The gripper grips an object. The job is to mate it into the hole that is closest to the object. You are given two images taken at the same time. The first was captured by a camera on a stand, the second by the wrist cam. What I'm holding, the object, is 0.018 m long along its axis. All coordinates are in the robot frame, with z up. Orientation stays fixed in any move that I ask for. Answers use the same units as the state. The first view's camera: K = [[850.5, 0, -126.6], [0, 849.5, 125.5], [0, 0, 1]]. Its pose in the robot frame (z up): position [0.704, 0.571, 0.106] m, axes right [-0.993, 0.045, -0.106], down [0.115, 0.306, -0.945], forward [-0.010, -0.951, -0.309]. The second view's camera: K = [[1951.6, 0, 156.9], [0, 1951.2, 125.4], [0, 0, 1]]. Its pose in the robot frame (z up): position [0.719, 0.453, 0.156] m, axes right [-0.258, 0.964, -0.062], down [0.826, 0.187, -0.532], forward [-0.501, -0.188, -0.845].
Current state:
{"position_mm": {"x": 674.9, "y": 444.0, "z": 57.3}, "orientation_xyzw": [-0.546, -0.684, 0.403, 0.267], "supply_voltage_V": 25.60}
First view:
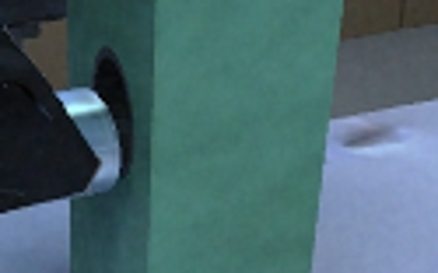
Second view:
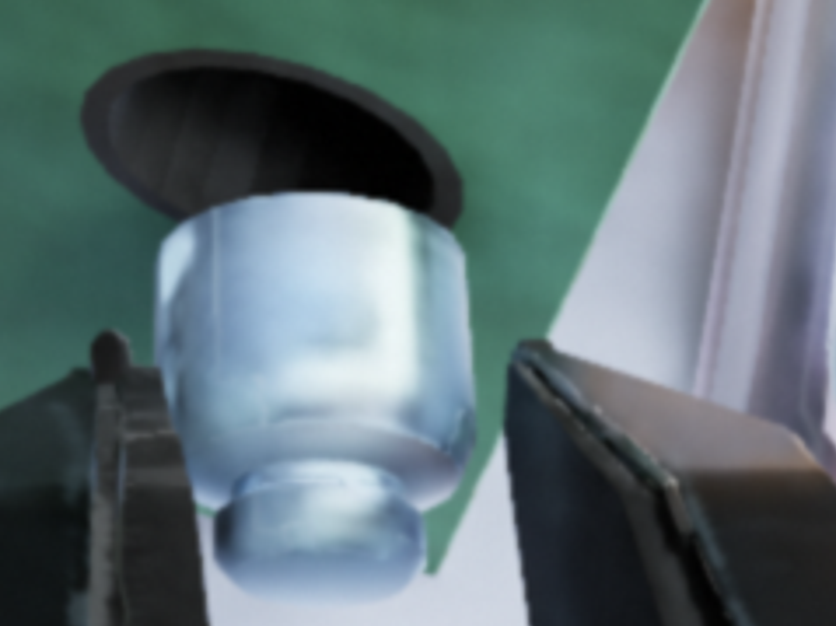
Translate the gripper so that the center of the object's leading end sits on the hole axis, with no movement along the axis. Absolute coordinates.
{"x": 674.9, "y": 440.7, "z": 60.3}
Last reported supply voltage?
25.60 V
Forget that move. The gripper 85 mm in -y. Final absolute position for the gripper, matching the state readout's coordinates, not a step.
{"x": 674.9, "y": 359.0, "z": 57.3}
